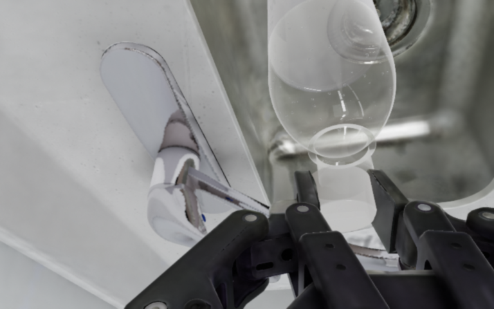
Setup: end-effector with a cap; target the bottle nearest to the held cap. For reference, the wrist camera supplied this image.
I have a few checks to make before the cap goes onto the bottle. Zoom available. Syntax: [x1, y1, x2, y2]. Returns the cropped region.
[250, 110, 410, 270]
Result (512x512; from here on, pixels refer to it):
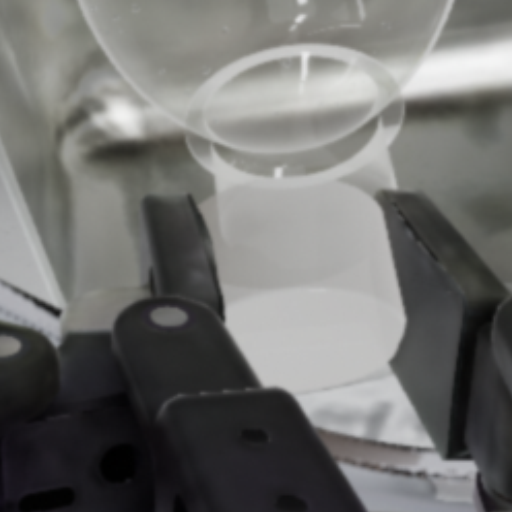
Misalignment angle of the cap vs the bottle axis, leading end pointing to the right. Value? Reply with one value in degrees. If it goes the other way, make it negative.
0
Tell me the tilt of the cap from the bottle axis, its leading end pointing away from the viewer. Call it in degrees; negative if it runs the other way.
-1
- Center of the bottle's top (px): (293, 127)
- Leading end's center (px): (279, 236)
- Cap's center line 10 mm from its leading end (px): (288, 296)
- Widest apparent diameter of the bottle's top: 222 px
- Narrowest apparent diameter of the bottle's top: 134 px
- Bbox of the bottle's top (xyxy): [185, 54, 404, 191]
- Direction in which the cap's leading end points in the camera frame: [0.03, -0.79, 0.61]
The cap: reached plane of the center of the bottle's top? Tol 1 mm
No
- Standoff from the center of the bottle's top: 19.8 mm
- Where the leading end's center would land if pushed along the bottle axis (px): (262, 130)
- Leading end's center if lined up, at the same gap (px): (312, 233)
